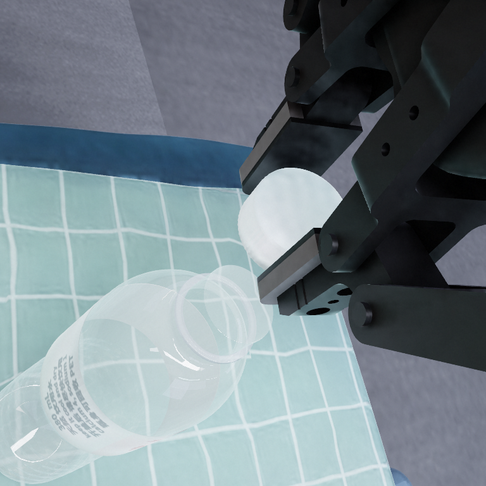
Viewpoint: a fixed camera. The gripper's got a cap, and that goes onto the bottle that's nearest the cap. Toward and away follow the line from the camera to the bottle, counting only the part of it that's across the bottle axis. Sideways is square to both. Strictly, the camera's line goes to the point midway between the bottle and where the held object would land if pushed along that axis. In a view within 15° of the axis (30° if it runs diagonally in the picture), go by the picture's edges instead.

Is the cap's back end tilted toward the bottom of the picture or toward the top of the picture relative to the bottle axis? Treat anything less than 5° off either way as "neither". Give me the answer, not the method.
up
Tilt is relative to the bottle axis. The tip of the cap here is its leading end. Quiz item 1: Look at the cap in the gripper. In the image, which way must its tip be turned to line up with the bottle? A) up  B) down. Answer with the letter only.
A
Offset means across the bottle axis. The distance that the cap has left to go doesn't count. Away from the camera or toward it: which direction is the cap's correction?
Toward the camera.
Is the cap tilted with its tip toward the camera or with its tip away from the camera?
It's tilted 11° with its tip away from the camera.
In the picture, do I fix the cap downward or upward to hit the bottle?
Fix it downward in the picture.
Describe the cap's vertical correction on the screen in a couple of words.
Move it down
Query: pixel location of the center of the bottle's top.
(239, 303)
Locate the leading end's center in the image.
(284, 232)
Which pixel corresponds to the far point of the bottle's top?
(264, 285)
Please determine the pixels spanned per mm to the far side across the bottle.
2.4
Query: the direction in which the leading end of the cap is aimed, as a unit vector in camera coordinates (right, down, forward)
[-0.36, 0.43, 0.83]
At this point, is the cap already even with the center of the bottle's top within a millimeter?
no
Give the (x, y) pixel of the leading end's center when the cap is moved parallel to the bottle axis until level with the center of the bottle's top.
(243, 262)
